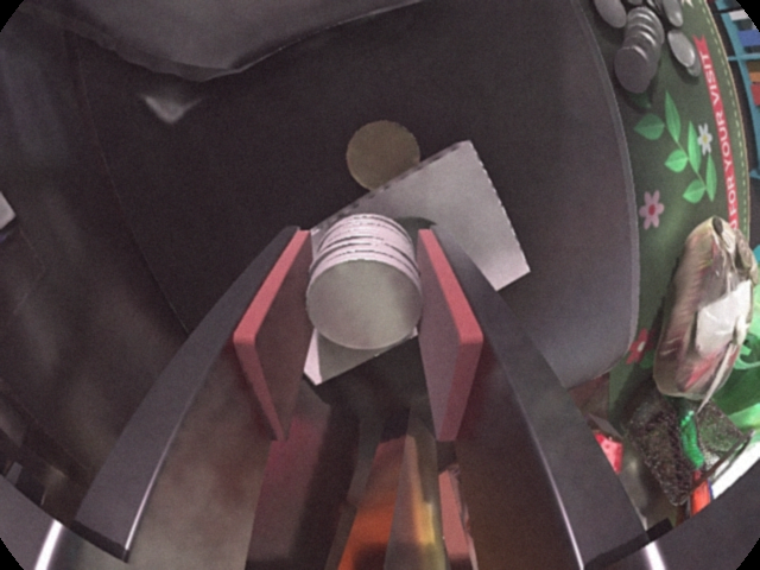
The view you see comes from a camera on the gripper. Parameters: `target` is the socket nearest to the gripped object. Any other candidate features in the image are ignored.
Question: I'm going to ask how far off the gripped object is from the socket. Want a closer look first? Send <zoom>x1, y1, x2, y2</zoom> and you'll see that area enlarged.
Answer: <zoom>220, 100, 500, 380</zoom>
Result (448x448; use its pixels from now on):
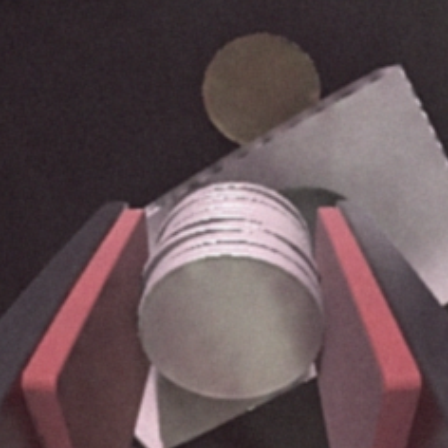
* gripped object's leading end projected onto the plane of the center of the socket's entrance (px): (234, 240)
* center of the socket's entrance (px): (304, 260)
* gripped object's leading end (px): (233, 252)
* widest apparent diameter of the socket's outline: 151 px
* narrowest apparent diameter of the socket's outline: 140 px
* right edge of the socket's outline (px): (379, 249)

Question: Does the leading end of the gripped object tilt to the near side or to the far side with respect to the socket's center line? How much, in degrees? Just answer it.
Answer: near side, 12 degrees

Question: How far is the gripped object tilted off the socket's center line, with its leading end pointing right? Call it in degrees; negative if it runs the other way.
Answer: 3

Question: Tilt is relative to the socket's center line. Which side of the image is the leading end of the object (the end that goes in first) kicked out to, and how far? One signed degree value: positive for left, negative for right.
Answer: -3°

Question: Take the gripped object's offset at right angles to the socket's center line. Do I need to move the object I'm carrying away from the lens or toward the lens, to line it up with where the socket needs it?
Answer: I need to move it away from the lens.
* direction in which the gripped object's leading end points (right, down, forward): [-0.01, -0.58, 0.82]
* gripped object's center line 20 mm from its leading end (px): (229, 328)
